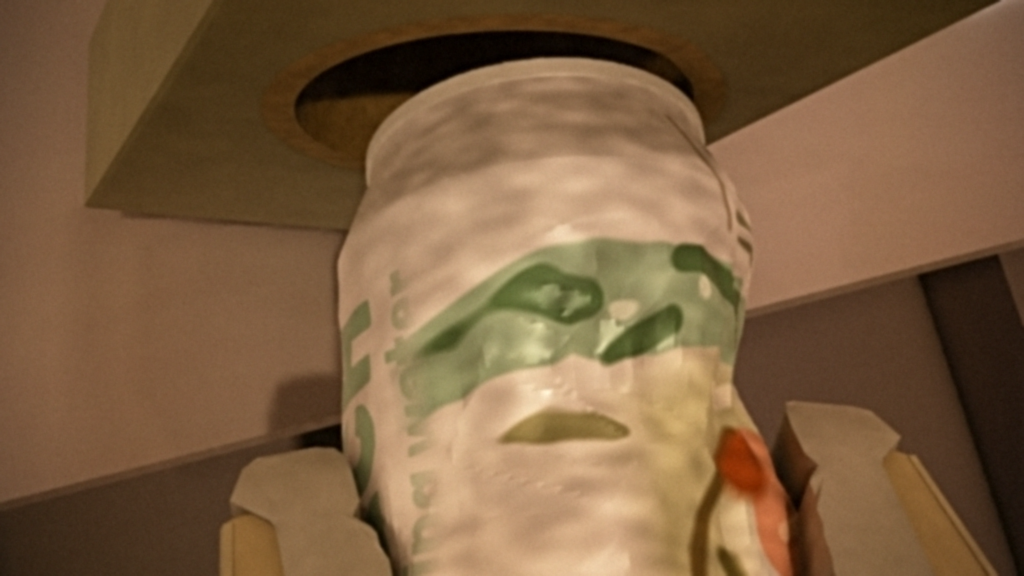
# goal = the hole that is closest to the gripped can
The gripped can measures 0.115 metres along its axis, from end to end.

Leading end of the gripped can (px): [534, 156]
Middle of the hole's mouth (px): [497, 113]
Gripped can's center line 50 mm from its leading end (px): [568, 450]
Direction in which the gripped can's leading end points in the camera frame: [-0.09, -0.90, 0.42]
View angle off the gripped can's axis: 59°
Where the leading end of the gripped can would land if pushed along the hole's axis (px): [532, 110]
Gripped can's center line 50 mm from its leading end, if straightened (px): [550, 465]
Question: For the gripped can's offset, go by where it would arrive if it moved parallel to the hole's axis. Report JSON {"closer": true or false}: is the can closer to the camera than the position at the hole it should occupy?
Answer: {"closer": true}
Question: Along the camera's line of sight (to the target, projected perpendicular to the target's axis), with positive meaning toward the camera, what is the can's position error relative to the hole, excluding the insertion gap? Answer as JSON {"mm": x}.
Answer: {"mm": 0.7}
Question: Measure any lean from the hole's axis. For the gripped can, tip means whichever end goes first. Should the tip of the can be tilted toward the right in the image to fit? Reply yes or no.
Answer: yes
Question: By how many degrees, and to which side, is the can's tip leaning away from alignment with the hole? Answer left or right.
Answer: 3 degrees, left
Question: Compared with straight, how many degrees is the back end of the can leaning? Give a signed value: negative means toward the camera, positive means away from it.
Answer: -13°
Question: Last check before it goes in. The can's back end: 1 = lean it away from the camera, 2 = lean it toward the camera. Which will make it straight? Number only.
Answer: 1
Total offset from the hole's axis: 5.8 mm
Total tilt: 14°
